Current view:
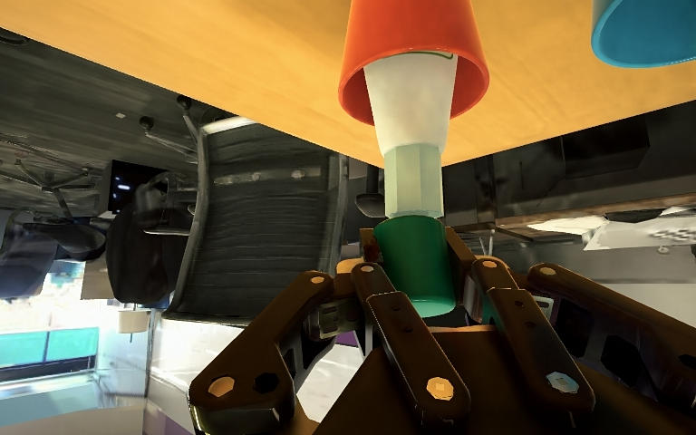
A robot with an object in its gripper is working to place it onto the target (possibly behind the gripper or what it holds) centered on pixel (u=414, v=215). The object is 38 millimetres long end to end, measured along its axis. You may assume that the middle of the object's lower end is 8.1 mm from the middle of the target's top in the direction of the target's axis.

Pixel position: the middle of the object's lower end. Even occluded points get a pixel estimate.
[407, 230]

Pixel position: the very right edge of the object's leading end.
[444, 227]

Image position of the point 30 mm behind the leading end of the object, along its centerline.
[414, 291]

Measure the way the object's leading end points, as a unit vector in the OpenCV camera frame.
[-0.01, -0.88, 0.47]

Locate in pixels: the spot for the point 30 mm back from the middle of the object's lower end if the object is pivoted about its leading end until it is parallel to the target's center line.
[410, 294]

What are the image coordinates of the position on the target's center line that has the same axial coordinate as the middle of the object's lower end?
[415, 231]

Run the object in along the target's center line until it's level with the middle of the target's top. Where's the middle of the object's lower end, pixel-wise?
[407, 213]

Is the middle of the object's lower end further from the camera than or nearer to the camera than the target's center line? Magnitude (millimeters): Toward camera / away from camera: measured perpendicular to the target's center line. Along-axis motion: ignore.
Unclear from this view: somewhere between 8.0 mm nearer and 3.0 mm further. A closer look or another angle would help.

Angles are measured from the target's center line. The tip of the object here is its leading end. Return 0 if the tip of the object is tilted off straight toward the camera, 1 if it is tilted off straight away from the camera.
1

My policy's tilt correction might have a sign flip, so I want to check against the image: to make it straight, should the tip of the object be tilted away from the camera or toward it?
The tip should be tilted toward the camera.

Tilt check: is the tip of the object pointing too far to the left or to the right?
left

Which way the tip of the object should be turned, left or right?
It should be turned to the right.
